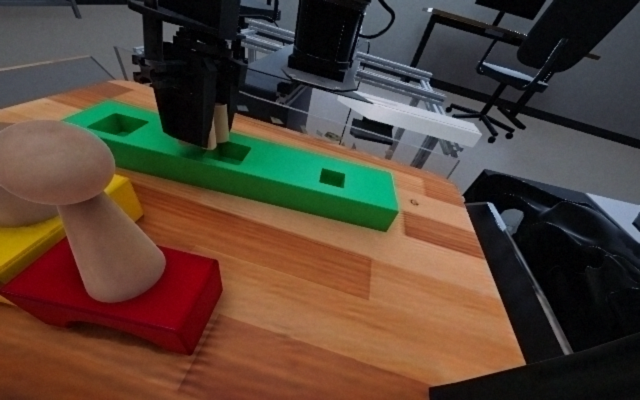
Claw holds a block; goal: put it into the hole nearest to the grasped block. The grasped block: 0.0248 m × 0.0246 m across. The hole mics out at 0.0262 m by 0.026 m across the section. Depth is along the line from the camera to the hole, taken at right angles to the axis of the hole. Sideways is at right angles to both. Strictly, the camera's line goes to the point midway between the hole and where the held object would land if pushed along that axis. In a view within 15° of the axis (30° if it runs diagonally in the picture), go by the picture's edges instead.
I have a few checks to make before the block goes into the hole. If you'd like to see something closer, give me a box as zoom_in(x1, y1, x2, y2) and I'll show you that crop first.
zoom_in(90, 90, 250, 250)
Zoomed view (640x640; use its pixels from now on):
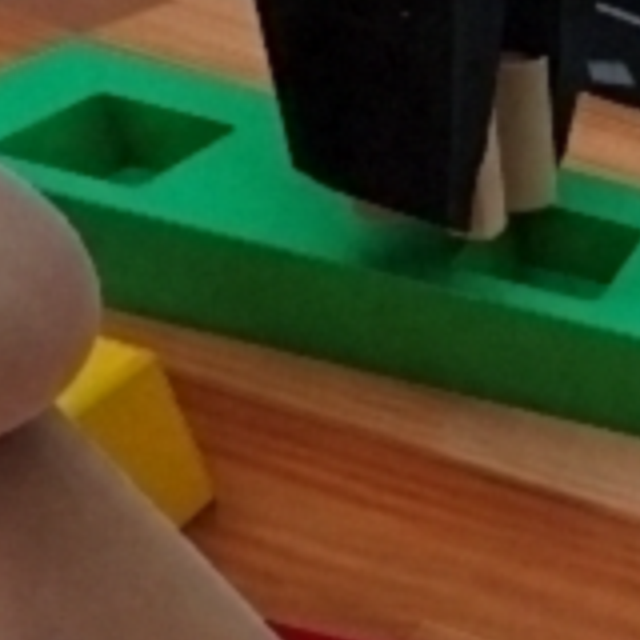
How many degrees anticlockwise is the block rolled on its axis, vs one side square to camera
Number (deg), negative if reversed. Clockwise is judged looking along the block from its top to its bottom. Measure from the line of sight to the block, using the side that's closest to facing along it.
-34.1
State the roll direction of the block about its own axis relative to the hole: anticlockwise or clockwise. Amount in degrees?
Clockwise, 3.9°
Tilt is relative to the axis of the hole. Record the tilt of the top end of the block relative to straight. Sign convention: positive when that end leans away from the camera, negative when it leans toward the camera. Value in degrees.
11.8°
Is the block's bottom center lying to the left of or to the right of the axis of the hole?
Left
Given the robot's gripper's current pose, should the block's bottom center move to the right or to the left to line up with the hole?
Right
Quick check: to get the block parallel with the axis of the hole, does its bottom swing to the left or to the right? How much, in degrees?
Left, 0.4°
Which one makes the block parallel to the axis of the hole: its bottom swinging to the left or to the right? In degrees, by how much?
Left, 0.4°
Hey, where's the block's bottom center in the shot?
(459, 208)
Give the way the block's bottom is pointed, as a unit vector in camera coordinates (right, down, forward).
[-0.13, 0.84, 0.52]
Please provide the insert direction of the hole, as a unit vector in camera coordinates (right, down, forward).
[-0.21, 0.72, 0.66]
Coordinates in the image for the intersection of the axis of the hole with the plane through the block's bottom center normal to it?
(551, 223)
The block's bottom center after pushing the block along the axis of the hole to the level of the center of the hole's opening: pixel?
(462, 232)
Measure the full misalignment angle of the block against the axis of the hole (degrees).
11.8°
